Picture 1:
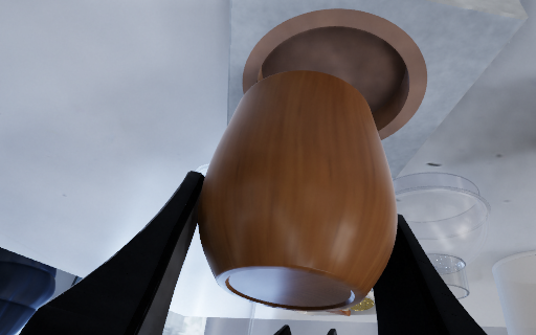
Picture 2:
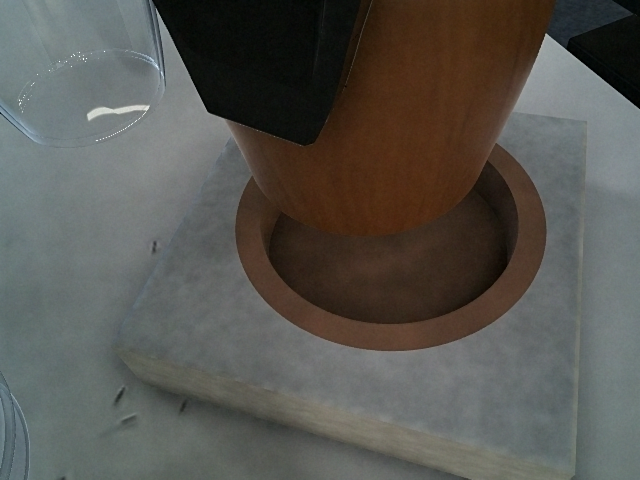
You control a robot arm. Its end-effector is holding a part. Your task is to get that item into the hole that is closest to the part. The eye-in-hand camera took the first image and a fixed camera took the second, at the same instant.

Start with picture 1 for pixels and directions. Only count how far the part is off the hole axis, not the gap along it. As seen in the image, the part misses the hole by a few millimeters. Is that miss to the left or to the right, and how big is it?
To the left, 12 mm

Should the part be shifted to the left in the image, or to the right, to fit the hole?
It should be shifted to the right.

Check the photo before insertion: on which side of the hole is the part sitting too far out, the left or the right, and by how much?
The left, 12 mm

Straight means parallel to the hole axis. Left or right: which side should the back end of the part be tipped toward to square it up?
Left

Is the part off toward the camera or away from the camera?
away from the camera

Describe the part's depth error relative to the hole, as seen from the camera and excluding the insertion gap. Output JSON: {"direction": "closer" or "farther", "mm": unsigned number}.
{"direction": "farther", "mm": 7}
